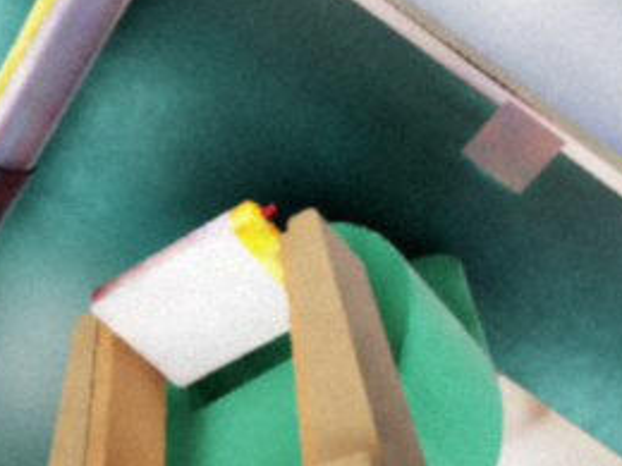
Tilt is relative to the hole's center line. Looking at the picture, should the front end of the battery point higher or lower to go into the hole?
higher

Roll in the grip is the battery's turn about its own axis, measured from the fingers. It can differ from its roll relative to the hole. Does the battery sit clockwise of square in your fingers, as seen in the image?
No

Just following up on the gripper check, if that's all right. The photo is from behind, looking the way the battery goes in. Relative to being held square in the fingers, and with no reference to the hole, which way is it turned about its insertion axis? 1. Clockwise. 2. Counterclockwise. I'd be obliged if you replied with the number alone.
2
